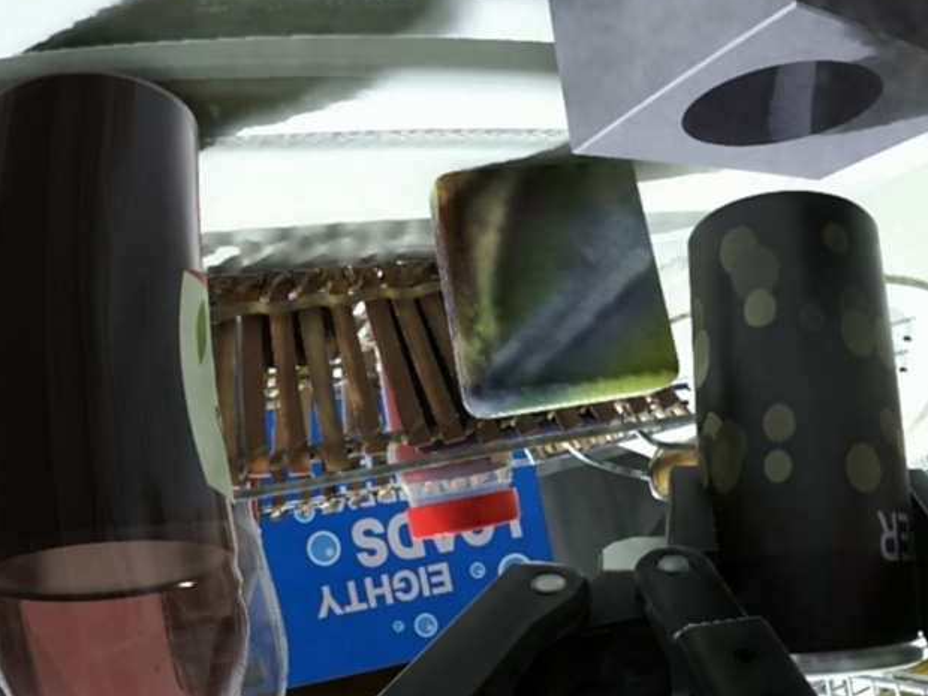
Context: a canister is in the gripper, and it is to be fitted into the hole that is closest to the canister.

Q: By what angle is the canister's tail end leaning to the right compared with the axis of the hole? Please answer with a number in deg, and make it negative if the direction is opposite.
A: -5
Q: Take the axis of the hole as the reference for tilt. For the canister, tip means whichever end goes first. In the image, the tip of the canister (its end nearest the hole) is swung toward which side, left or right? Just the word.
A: right
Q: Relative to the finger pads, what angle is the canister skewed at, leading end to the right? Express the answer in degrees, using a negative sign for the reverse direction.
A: -4
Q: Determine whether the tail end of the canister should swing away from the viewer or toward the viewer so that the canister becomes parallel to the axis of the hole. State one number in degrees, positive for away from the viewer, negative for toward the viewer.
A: +13
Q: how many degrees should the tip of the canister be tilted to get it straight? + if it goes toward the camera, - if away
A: +13°
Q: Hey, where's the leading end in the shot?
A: (781, 231)
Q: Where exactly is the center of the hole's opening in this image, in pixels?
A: (783, 107)
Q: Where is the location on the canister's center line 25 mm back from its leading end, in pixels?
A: (794, 342)
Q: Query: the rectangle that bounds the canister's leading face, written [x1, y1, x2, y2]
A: [688, 185, 873, 270]
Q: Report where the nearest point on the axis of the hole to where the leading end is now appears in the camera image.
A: (810, 225)
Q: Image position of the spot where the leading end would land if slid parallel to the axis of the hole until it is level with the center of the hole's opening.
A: (755, 113)
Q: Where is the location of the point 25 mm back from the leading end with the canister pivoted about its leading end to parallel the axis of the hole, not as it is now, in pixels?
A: (805, 346)
